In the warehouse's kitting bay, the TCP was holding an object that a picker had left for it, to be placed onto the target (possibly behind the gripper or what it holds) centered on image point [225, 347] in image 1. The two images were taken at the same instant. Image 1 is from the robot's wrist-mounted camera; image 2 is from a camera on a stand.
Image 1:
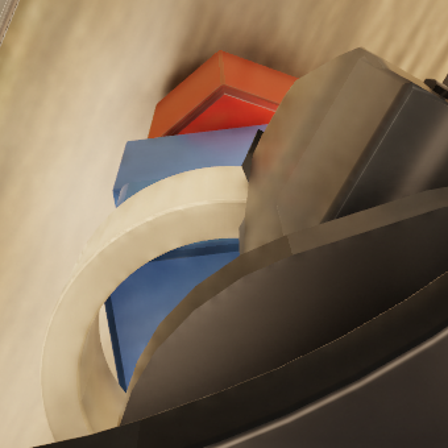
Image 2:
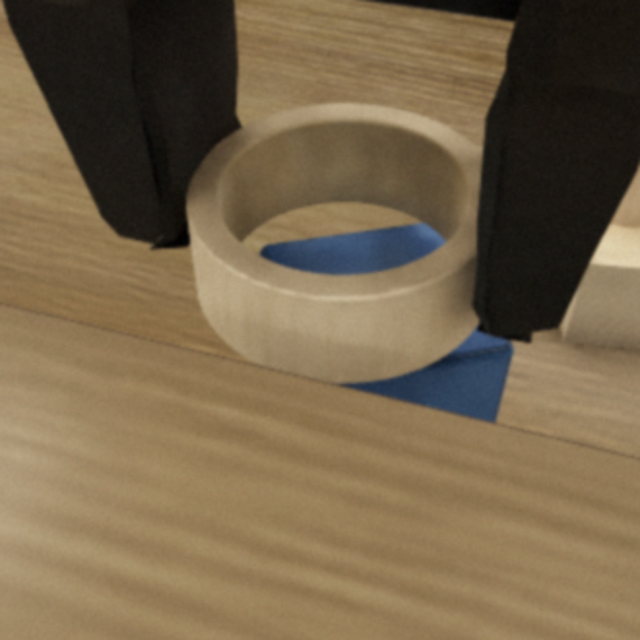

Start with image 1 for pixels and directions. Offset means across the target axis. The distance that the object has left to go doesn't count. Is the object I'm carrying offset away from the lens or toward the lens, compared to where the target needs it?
It's offset toward the lens.
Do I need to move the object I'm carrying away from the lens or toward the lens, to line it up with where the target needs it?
I need to move it away from the lens.
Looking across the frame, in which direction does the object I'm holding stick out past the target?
To the right.
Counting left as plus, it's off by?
-0.8 mm
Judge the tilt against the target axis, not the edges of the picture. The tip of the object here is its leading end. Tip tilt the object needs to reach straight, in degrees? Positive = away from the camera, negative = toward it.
-4.2°
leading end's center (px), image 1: (229, 321)
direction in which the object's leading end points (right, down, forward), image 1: [-0.08, -0.23, 0.97]
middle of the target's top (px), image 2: (381, 293)
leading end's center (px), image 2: (343, 276)
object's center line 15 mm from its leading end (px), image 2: (343, 190)
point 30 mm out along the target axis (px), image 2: (404, 110)
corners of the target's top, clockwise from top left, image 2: (255, 242), (442, 216), (521, 349), (309, 385)
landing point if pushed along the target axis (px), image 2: (342, 293)
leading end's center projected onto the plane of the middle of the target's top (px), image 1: (228, 308)
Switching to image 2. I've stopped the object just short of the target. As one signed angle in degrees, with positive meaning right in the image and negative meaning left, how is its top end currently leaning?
-3.8°
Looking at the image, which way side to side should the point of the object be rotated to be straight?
Left
